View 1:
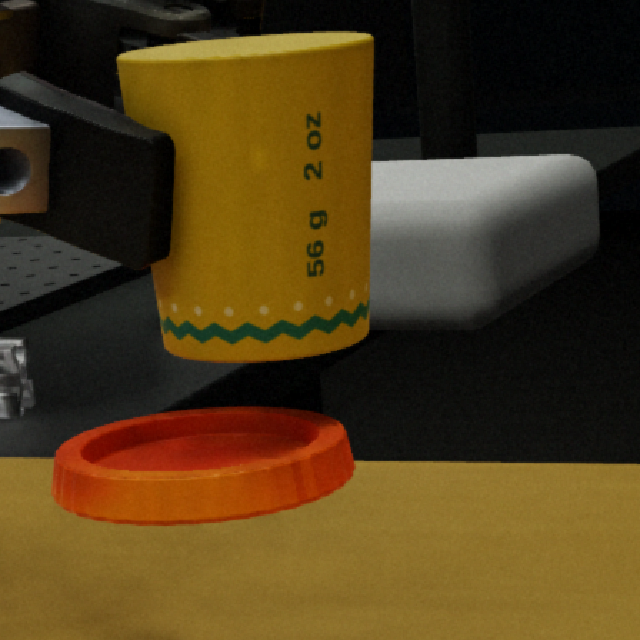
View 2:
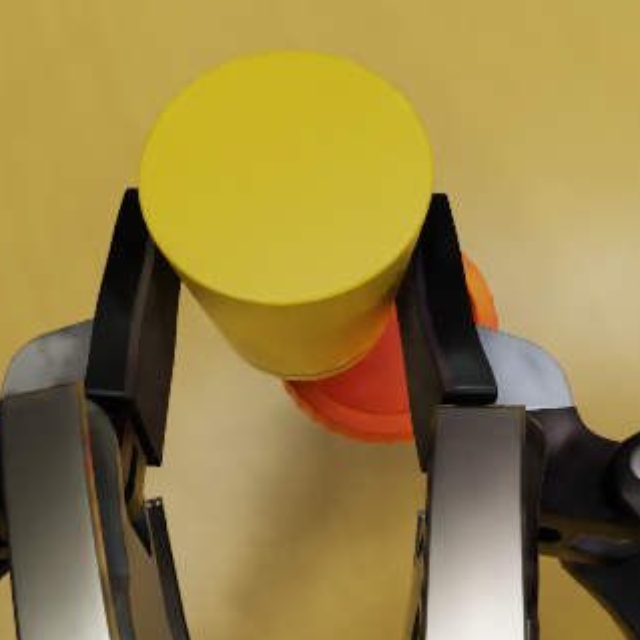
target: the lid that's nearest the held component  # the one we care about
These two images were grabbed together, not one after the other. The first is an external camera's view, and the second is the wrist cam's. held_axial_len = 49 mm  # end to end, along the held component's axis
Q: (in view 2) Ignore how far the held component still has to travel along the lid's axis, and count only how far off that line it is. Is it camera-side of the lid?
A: No.
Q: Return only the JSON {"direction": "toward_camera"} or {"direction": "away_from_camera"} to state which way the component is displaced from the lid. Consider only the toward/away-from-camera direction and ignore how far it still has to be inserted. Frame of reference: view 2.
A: {"direction": "away_from_camera"}
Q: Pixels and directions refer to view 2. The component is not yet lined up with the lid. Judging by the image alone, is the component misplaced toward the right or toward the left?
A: Toward the left
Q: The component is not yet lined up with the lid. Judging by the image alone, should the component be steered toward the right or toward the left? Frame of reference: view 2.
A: Toward the right
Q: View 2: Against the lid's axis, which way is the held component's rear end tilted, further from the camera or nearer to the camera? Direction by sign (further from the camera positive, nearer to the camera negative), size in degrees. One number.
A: 1
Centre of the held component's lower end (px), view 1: (266, 339)
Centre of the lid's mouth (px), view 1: (199, 439)
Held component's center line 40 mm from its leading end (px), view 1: (248, 100)
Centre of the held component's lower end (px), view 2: (302, 296)
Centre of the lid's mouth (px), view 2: (385, 323)
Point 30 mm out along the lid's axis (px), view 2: (390, 268)
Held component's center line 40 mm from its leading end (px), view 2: (288, 195)
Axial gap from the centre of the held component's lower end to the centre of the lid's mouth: 13.7 mm
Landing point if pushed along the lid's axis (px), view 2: (306, 319)
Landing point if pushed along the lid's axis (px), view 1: (272, 418)
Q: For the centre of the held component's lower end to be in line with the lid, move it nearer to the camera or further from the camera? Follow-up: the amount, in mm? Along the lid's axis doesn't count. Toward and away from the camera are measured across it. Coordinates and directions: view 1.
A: Nearer, 10.9 mm
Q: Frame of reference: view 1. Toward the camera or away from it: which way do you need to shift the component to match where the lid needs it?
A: Toward
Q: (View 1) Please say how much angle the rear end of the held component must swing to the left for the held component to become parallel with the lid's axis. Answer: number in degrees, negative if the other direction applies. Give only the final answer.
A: 0
